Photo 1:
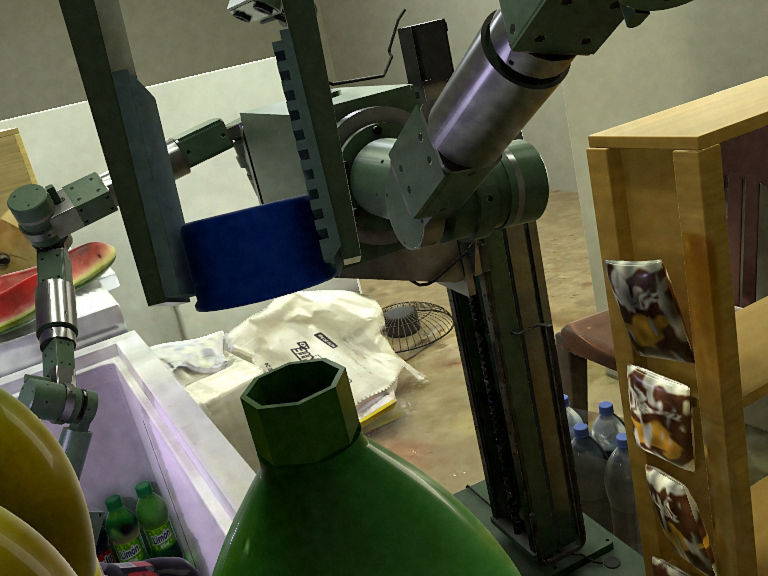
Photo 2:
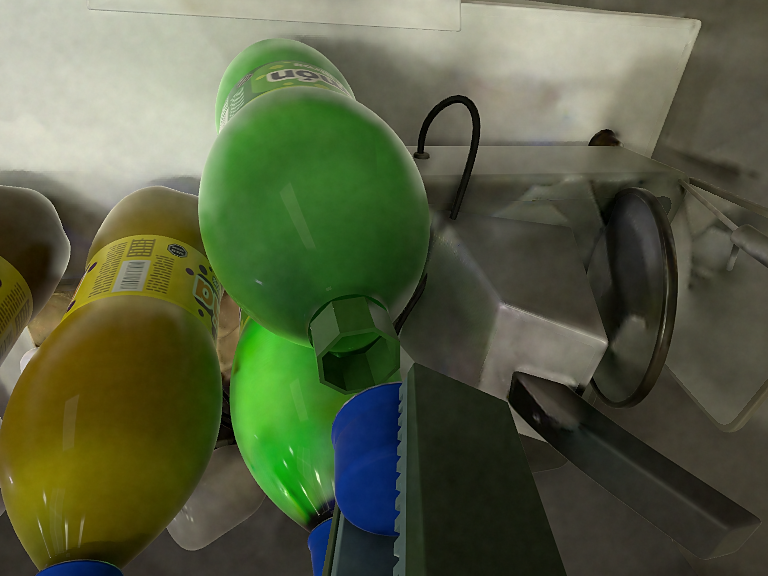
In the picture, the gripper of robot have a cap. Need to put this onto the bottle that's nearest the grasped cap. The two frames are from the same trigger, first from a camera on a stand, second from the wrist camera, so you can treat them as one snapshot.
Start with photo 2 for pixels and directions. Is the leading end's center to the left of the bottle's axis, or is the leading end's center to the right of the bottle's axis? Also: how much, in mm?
Right, 3.7 mm

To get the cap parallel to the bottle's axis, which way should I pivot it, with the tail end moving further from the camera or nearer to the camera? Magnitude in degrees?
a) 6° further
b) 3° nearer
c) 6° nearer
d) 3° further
a

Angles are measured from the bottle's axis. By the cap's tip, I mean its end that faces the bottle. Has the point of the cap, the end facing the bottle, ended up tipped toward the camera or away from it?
Away from it

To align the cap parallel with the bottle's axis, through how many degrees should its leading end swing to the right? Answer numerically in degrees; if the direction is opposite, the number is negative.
-8

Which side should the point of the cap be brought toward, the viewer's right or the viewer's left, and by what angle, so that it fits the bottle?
The viewer's left, 8°

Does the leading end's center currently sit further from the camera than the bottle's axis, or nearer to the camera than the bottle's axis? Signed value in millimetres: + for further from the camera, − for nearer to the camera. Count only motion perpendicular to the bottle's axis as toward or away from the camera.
2.3

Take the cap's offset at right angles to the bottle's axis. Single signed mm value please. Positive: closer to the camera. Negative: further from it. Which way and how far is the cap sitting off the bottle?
-2.3
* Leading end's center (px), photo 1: (267, 291)
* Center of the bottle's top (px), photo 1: (293, 382)
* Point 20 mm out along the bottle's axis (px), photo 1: (271, 303)
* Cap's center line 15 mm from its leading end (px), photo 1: (250, 224)
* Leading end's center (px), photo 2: (396, 431)
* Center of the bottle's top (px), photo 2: (359, 362)
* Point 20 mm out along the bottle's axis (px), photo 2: (375, 416)
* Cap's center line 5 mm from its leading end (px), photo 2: (398, 447)
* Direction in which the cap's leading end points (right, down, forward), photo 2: [-0.08, -0.50, 0.86]
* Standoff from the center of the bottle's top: 24.3 mm
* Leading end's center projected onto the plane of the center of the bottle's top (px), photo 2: (374, 364)
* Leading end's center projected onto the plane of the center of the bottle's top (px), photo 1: (295, 389)

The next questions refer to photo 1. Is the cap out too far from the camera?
No

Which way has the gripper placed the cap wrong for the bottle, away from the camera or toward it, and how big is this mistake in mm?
Toward the camera, 4.4 mm.
